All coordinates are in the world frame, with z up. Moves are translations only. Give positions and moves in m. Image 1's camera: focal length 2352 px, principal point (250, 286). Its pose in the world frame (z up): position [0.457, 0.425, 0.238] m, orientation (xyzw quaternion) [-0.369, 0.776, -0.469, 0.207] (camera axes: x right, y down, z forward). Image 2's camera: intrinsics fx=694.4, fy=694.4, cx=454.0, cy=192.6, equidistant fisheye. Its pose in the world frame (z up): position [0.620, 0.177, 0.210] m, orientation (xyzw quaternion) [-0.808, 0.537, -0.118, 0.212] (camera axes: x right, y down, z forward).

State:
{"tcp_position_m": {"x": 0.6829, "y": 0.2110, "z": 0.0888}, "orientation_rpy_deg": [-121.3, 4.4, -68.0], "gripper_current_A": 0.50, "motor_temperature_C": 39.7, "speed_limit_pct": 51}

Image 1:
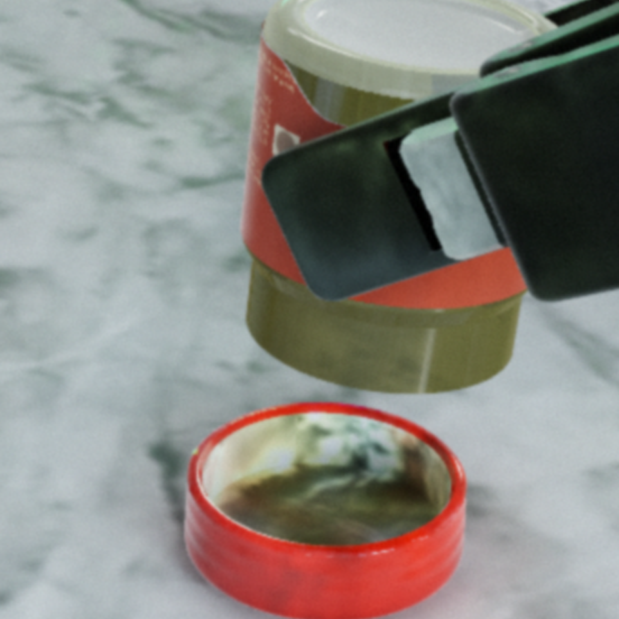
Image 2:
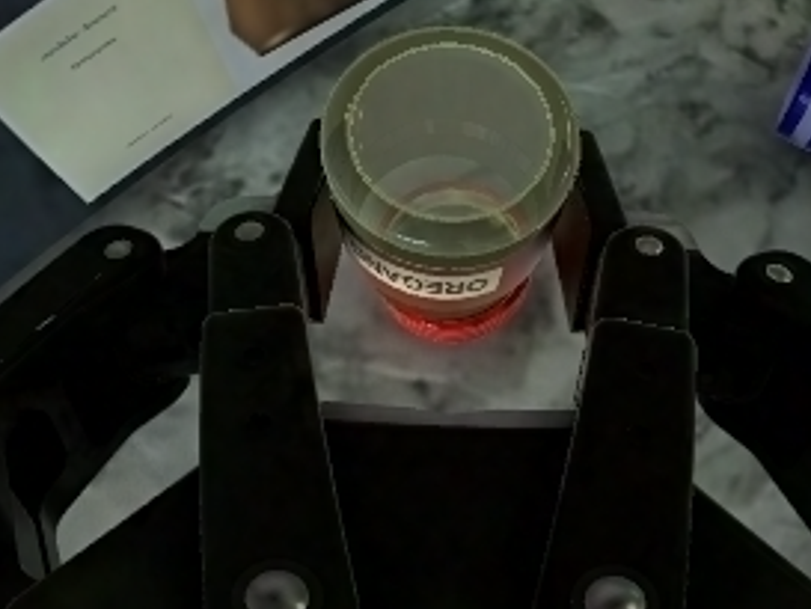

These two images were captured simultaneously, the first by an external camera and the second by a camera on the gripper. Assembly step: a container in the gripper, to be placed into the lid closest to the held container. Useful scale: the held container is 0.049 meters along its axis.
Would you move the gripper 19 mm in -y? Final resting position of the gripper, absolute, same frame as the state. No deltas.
{"x": 0.6829, "y": 0.1920, "z": 0.0888}
